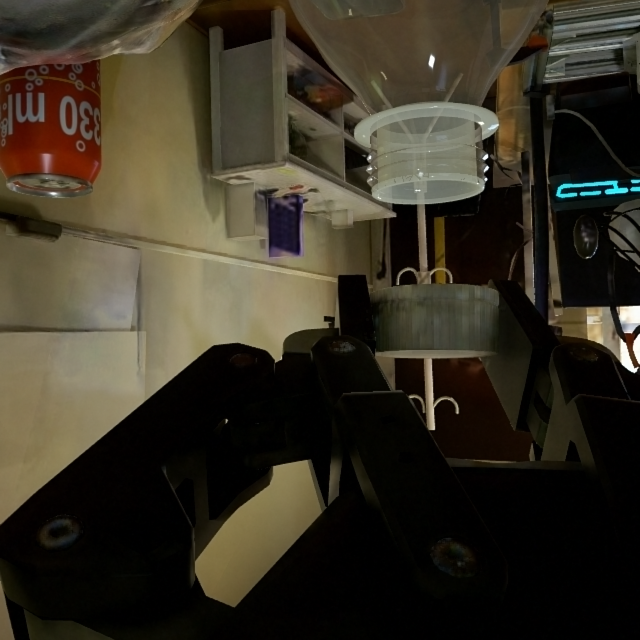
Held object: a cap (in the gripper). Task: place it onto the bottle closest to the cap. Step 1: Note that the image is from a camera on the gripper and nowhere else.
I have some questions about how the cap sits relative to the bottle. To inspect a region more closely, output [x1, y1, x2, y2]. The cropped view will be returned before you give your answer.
[290, 120, 590, 420]
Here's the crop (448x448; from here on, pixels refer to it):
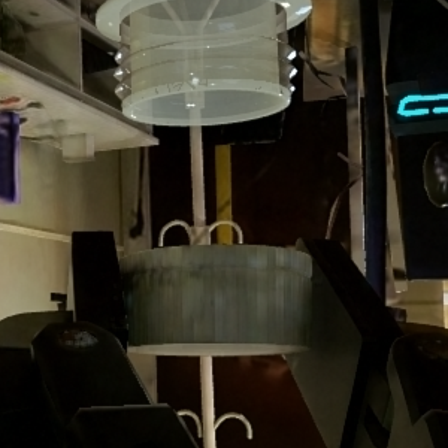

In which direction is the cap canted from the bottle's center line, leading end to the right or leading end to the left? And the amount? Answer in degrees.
1 deg right

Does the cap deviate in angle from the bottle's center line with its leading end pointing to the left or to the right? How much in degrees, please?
1 deg right

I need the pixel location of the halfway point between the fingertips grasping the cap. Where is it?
(198, 286)

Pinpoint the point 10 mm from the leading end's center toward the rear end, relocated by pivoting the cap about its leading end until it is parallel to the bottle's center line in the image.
(215, 322)

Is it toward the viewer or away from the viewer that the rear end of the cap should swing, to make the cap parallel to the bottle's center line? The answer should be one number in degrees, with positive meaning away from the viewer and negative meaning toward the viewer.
5

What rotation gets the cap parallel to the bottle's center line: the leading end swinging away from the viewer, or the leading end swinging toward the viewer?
Toward

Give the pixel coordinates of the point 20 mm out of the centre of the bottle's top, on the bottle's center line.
(209, 241)

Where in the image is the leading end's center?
(213, 259)

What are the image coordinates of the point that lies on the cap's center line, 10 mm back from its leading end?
(214, 321)

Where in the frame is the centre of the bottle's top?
(205, 109)

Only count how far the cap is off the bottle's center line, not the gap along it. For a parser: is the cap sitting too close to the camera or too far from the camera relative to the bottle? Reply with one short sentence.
It is too far from the camera.

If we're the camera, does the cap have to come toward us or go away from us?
toward us

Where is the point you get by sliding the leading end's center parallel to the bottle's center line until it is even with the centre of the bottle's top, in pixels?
(209, 122)

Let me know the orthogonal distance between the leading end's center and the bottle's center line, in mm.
11
